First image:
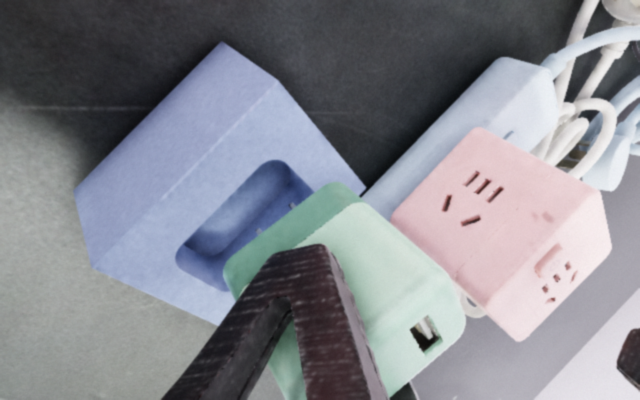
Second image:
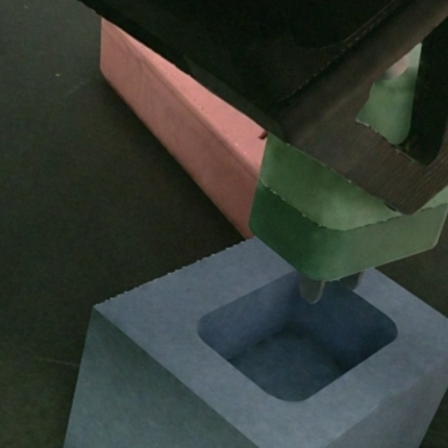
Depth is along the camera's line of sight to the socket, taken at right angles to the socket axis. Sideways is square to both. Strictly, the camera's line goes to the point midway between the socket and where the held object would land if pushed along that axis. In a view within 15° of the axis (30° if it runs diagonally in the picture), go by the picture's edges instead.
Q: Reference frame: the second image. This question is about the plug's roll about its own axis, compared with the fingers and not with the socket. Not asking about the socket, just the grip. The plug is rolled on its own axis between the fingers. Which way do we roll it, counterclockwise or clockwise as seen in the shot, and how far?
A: Counterclockwise, 2°
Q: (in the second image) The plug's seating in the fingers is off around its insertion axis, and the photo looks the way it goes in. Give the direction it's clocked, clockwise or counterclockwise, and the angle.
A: clockwise, 2°
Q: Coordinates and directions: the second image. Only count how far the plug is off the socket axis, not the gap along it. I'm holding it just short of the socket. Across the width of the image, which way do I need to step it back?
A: To the left.
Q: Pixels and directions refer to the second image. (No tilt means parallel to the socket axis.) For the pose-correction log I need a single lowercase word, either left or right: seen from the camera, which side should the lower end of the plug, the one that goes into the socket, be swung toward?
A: left
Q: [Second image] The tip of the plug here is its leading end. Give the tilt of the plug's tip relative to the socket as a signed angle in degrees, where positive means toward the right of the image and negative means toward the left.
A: +3°
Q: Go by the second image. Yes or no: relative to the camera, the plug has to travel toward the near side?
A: Yes
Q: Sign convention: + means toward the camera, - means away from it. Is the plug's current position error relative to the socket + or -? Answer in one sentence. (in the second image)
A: The error is -.
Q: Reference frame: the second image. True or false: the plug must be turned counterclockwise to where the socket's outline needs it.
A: True
